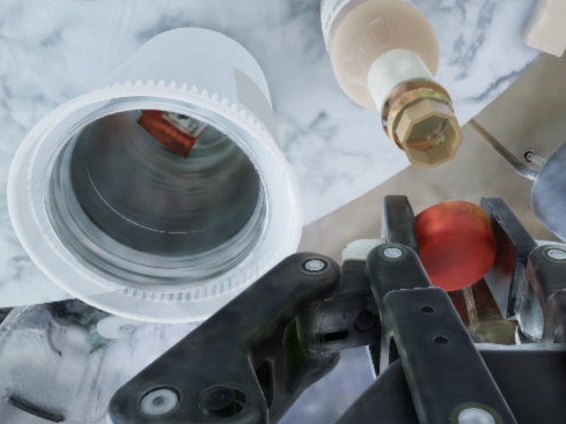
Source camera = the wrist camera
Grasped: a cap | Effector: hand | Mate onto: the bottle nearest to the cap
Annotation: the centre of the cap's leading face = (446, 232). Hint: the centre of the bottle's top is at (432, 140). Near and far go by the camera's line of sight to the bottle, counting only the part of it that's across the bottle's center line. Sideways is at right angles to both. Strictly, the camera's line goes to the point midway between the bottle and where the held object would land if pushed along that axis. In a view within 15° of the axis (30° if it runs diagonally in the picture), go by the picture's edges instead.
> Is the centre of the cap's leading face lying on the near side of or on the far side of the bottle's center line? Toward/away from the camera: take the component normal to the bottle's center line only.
Far side
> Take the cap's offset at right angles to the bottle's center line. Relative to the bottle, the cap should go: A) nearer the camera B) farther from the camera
A
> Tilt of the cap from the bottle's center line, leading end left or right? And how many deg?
Right, 6°
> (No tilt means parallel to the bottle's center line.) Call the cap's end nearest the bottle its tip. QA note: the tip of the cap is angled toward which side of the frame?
Right
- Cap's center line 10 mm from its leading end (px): (453, 255)
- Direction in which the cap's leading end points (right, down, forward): [-0.05, -0.62, 0.78]
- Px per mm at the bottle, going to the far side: 2.6
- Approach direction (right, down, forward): [-0.13, -0.57, 0.81]
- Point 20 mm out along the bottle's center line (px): (449, 170)
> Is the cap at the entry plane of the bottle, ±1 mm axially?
No
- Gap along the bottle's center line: 31 mm
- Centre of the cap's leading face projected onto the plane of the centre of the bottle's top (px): (422, 180)
